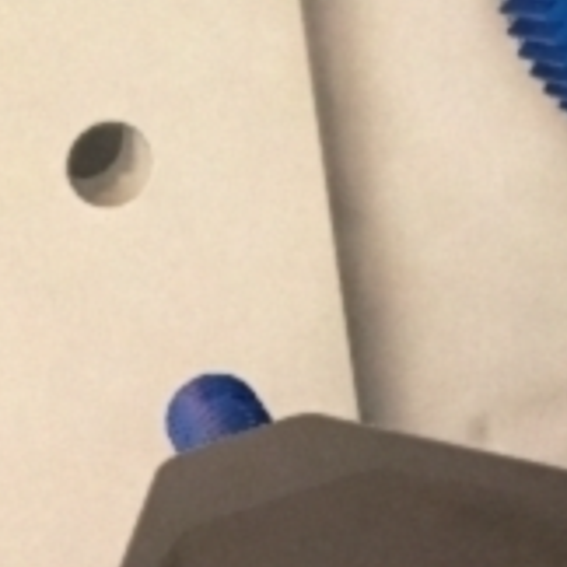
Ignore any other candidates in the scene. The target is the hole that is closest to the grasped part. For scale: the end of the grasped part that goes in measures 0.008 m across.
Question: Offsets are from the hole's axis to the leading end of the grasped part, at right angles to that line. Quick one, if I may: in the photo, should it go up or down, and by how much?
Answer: Up, 16 mm
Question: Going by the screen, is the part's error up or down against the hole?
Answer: The error is down on the screen.
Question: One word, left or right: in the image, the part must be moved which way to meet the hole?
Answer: left
